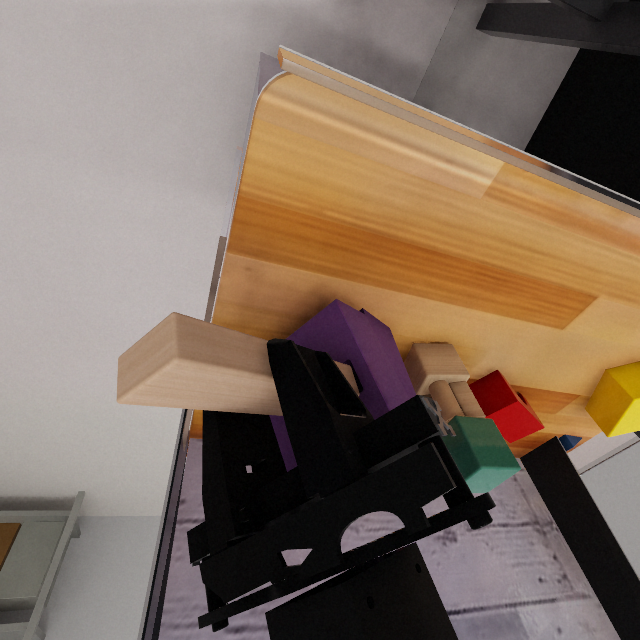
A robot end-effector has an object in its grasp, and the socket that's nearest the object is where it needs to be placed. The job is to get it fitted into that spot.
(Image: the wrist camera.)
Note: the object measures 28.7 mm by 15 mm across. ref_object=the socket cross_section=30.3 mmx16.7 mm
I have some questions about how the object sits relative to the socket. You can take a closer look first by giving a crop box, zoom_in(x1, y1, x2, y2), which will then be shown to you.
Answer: zoom_in(120, 260, 420, 560)
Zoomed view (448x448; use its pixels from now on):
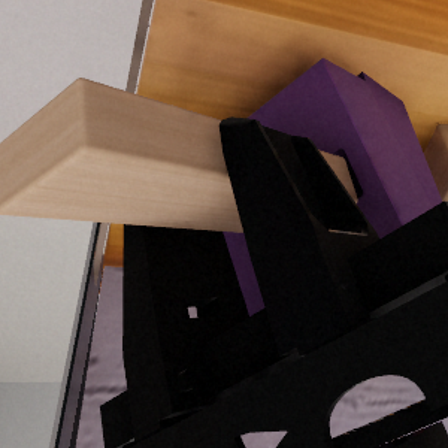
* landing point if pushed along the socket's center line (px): [316, 197]
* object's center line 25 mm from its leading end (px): [263, 188]
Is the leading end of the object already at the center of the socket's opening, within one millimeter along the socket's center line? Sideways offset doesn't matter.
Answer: yes
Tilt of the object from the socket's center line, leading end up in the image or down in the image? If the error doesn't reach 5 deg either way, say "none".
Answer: none
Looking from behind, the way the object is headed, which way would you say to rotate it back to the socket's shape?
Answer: Counterclockwise.
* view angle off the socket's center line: 35.0 deg
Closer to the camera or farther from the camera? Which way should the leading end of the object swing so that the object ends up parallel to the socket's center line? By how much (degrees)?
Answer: 0.1 deg farther
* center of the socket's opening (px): [316, 194]
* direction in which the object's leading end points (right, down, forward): [0.59, 0.26, 0.76]
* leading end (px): [315, 197]
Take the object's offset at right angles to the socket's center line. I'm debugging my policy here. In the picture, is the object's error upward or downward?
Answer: Downward
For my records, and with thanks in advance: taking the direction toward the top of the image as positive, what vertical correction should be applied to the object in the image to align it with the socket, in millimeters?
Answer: +0.9 mm
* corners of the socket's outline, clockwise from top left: [273, 195], [342, 146], [364, 194], [289, 241]
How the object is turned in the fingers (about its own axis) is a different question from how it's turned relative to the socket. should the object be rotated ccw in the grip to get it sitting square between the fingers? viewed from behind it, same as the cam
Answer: yes
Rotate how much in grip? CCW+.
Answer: +7.2°
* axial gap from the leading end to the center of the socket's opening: 0.6 mm
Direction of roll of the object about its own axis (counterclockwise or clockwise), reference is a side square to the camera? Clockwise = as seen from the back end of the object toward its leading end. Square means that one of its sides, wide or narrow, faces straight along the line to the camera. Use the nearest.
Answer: counterclockwise
